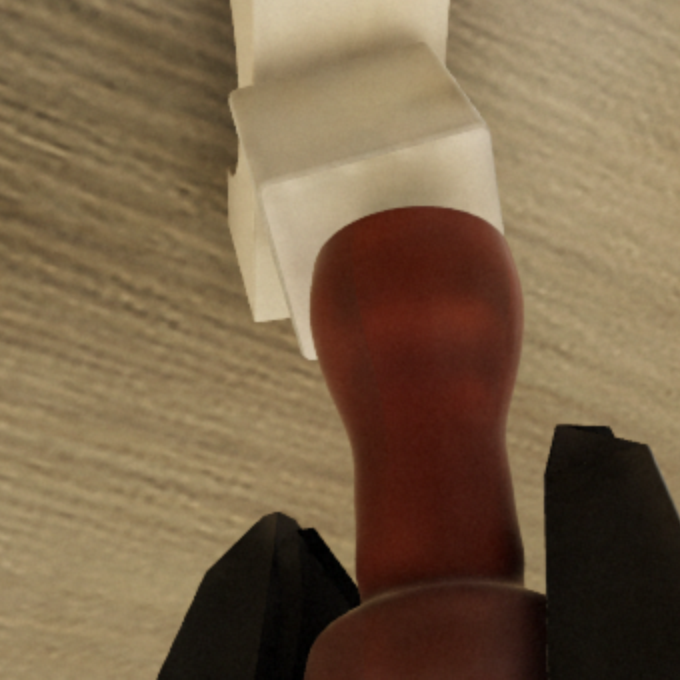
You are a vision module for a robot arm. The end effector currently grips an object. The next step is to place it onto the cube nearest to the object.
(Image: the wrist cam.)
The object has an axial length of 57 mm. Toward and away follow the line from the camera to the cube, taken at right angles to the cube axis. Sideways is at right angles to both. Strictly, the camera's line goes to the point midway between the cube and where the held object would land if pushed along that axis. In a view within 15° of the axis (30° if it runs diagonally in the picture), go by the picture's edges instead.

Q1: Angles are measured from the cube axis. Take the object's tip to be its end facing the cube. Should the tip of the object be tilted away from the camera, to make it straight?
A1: Yes

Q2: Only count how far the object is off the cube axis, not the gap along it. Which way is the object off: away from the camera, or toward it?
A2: toward

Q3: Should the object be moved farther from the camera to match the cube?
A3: Yes

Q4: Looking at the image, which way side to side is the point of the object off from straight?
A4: Right

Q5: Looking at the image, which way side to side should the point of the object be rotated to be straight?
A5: Left
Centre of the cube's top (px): (394, 249)
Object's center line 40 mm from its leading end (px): (444, 609)
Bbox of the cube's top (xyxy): [257, 123, 515, 368]
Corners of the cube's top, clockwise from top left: (257, 189), (492, 123), (515, 302), (301, 368)
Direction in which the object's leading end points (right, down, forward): [-0.08, -0.72, 0.69]
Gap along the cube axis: 0.0109 m
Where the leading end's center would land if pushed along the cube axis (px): (389, 213)
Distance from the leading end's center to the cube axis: 0.0055 m
